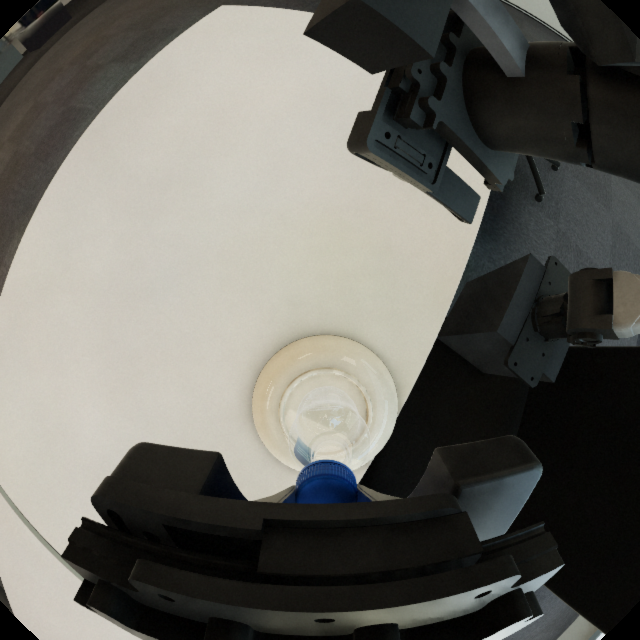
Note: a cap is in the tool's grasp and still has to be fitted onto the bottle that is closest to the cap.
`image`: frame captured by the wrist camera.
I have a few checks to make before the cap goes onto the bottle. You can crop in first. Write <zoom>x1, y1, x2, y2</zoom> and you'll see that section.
<zoom>270, 420, 380, 530</zoom>
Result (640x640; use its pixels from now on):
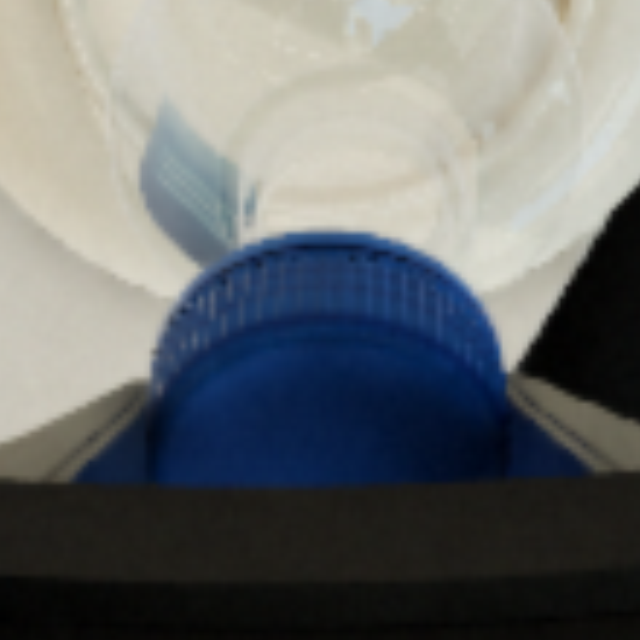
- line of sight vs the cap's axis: 33.2°
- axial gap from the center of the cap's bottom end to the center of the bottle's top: 34.7 mm
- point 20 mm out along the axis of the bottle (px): [363, 316]
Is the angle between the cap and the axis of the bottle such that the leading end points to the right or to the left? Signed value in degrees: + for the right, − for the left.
1.8
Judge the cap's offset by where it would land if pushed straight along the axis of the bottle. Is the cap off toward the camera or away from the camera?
toward the camera
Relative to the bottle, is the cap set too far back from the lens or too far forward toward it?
Too far forward toward the lens, 1.1 mm.
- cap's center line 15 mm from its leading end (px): [326, 465]
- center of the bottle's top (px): [356, 242]
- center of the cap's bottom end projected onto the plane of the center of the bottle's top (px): [321, 235]
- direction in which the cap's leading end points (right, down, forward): [0.03, -0.02, 1.00]
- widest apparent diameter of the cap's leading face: 349 px
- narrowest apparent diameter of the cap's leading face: 276 px
